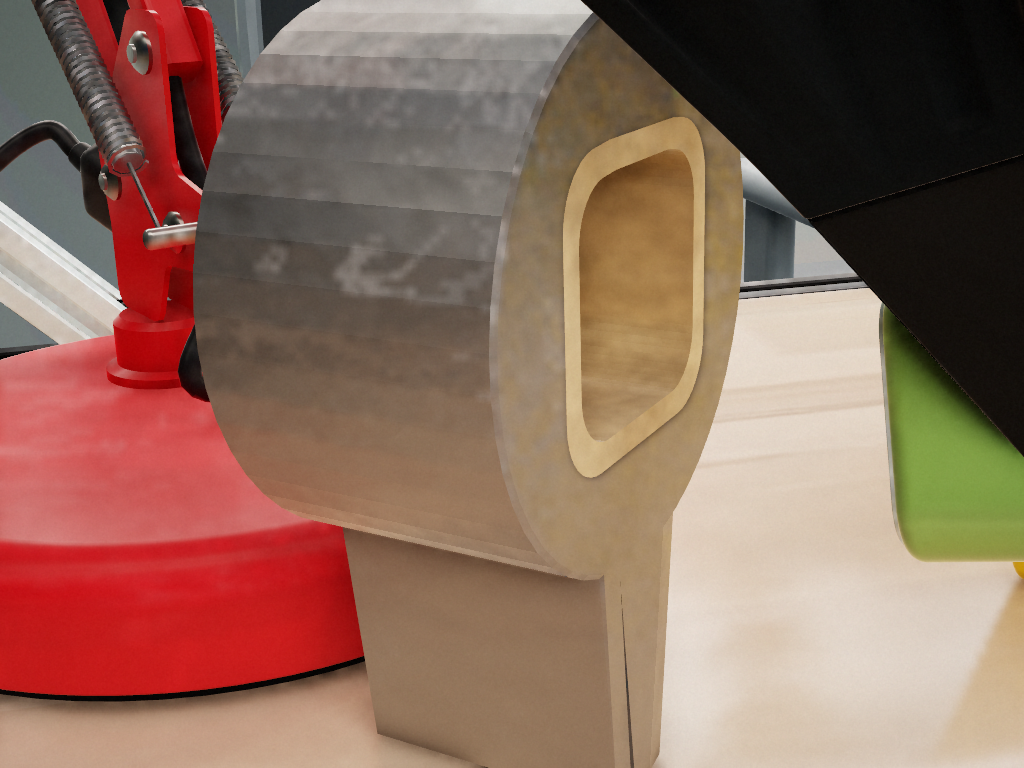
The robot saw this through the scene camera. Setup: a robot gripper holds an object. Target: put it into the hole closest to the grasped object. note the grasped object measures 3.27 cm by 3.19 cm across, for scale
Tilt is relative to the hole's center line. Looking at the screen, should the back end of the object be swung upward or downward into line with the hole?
downward

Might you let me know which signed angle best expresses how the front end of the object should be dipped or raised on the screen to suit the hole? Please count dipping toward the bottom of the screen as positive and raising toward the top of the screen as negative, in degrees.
-12°

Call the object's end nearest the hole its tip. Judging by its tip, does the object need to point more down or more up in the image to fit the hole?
up

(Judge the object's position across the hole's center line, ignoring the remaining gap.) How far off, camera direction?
1.7 mm too close to the camera.

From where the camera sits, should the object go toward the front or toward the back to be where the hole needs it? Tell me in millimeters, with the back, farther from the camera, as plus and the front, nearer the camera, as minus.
+1.7 mm

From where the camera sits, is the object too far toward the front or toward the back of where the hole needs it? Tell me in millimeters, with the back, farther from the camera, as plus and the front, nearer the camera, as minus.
-1.7 mm

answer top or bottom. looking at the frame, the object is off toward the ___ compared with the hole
bottom

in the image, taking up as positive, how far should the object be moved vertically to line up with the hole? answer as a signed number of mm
+11.0 mm
